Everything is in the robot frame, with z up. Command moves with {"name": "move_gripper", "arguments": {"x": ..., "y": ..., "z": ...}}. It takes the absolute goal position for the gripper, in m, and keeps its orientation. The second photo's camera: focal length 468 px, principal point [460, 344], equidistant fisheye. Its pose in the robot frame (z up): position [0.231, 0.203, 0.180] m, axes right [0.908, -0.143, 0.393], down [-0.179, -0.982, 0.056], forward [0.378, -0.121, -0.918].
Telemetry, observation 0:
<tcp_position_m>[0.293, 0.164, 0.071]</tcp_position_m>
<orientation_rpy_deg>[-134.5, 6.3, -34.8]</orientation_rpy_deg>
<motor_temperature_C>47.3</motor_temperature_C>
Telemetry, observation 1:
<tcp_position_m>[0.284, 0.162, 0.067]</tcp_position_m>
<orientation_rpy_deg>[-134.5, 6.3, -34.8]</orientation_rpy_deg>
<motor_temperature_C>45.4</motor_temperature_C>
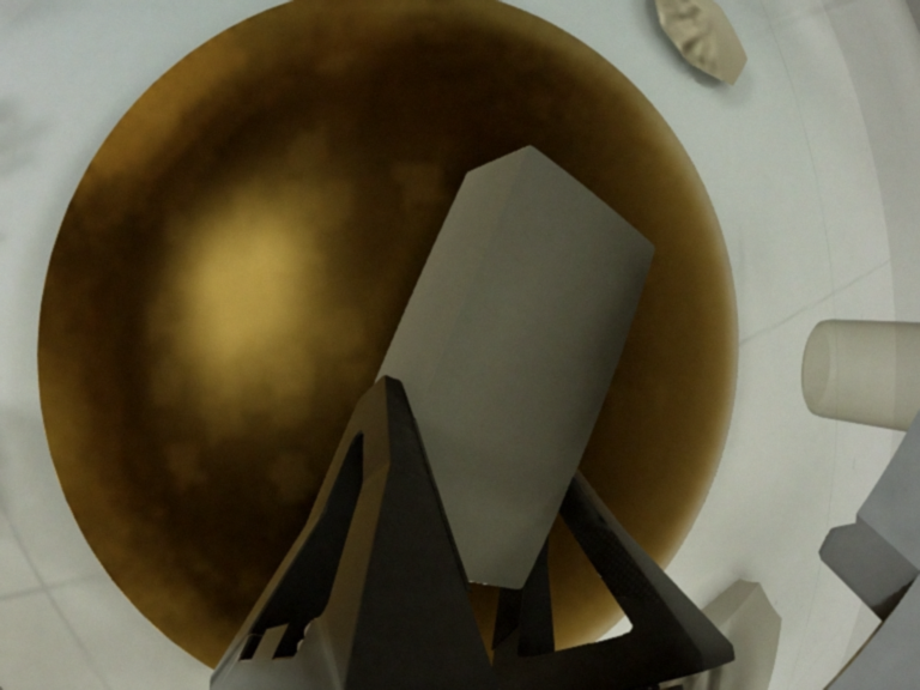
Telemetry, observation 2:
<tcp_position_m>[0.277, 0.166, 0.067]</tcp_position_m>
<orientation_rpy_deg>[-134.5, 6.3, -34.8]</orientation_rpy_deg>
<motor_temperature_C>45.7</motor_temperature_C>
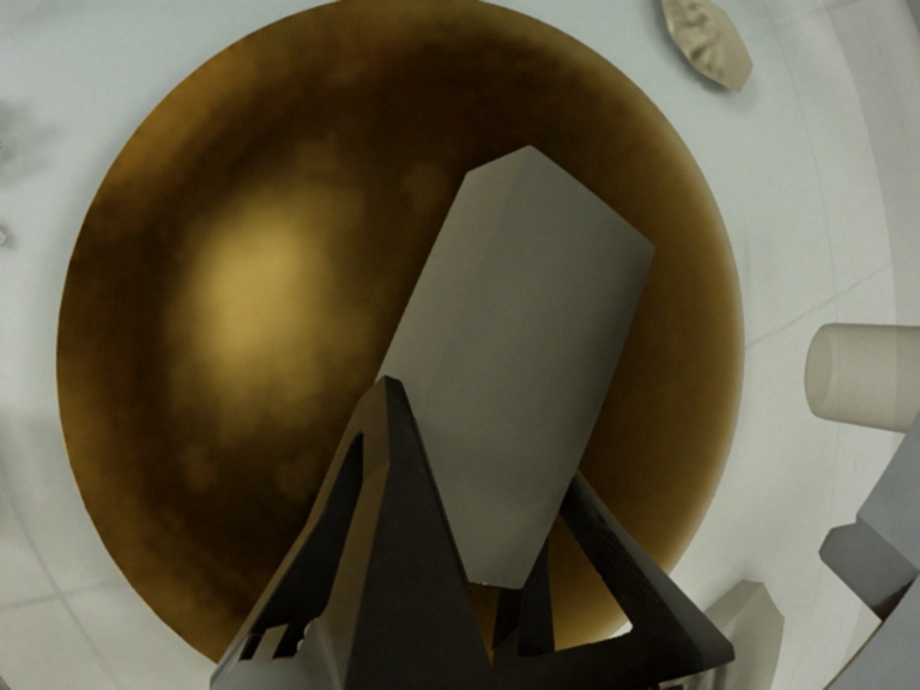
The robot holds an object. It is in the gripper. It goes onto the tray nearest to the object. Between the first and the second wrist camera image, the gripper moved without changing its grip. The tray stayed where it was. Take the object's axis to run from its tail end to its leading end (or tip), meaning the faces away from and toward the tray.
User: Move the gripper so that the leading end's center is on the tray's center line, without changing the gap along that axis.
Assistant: {"name": "move_gripper", "arguments": {"x": 0.276, "y": 0.161, "z": 0.067}}

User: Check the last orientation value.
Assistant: [-134.5, 6.3, -34.8]

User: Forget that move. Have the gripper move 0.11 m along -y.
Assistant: {"name": "move_gripper", "arguments": {"x": 0.277, "y": 0.056, "z": 0.067}}
